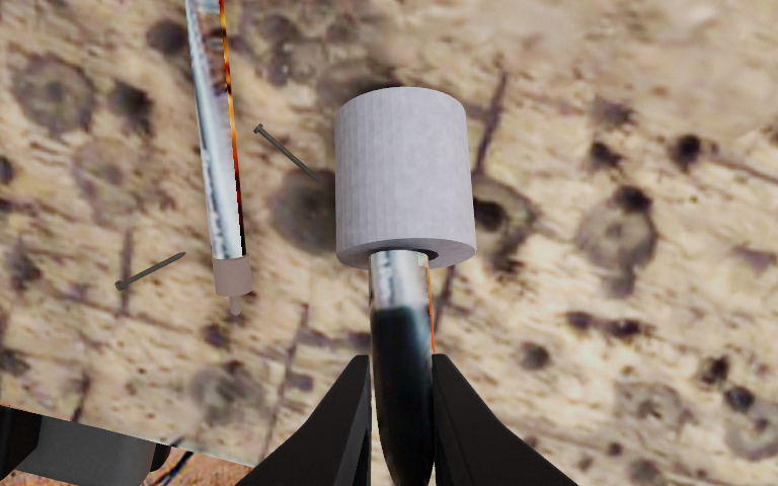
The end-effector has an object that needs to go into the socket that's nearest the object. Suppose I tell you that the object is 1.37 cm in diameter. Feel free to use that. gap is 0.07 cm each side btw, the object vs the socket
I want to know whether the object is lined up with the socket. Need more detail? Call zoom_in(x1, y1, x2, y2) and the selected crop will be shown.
zoom_in(260, 176, 570, 486)
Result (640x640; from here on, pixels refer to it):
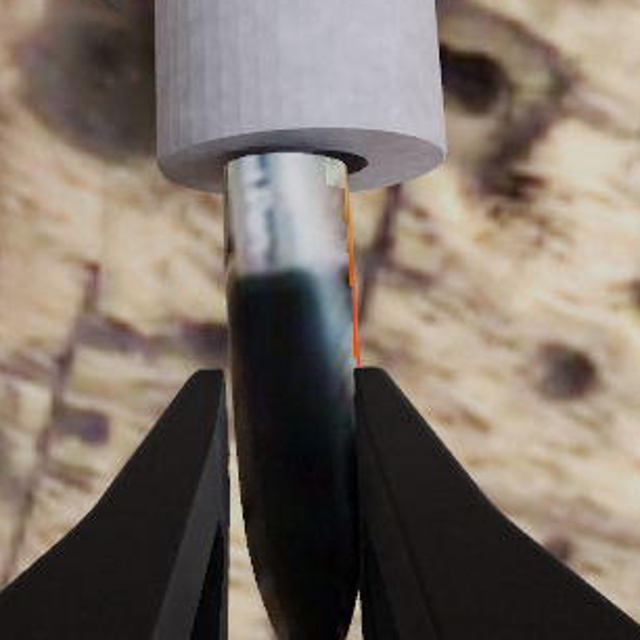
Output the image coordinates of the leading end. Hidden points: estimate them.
[285, 165]
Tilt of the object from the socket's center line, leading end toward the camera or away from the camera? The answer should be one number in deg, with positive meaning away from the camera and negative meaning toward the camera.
-1
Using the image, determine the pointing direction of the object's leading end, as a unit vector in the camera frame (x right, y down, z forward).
[-0.03, -0.97, 0.25]
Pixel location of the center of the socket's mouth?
[301, 166]
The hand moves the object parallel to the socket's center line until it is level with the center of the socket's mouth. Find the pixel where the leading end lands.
[284, 156]
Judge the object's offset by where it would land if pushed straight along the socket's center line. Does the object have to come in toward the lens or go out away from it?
out
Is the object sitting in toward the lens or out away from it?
in
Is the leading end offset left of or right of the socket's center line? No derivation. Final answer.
Left
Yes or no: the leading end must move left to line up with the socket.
No
